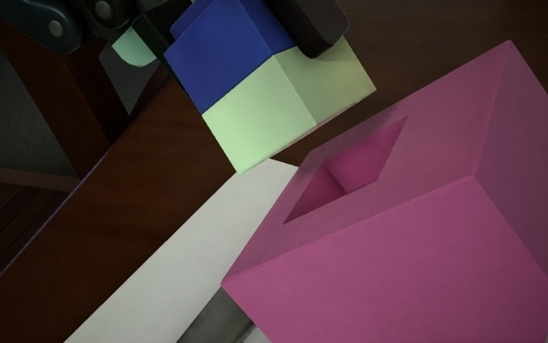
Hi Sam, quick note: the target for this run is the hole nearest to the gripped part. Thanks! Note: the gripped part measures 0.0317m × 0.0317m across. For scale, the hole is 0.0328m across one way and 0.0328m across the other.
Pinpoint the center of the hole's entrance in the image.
(346, 169)
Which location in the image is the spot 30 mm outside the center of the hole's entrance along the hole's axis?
(278, 83)
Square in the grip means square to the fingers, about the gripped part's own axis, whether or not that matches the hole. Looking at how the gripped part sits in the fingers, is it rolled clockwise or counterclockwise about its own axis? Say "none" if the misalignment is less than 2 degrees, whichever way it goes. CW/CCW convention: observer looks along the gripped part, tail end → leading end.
Clockwise
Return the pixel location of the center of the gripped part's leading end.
(308, 132)
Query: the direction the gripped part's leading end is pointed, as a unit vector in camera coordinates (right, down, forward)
[0.53, 0.85, 0.01]
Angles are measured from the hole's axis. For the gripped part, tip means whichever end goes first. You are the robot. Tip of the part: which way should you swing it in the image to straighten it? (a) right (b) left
a
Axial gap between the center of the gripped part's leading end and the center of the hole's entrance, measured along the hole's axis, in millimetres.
14.1 mm
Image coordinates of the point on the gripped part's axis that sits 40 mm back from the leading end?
(230, 8)
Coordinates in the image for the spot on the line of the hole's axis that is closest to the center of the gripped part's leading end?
(314, 130)
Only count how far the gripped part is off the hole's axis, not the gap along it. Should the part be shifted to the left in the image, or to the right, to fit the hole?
It should be shifted to the right.
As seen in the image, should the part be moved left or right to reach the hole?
Right
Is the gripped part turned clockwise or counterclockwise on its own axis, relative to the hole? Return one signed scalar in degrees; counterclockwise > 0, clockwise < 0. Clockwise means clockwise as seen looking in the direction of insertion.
-4
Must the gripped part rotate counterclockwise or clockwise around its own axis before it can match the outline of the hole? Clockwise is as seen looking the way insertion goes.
Counterclockwise
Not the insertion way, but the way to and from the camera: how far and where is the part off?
2.4 mm too far from the camera
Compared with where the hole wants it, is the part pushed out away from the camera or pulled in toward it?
Pushed out
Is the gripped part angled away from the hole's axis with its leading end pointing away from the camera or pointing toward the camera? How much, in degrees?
Toward, 13 degrees
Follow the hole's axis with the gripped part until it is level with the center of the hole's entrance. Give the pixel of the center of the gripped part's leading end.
(339, 171)
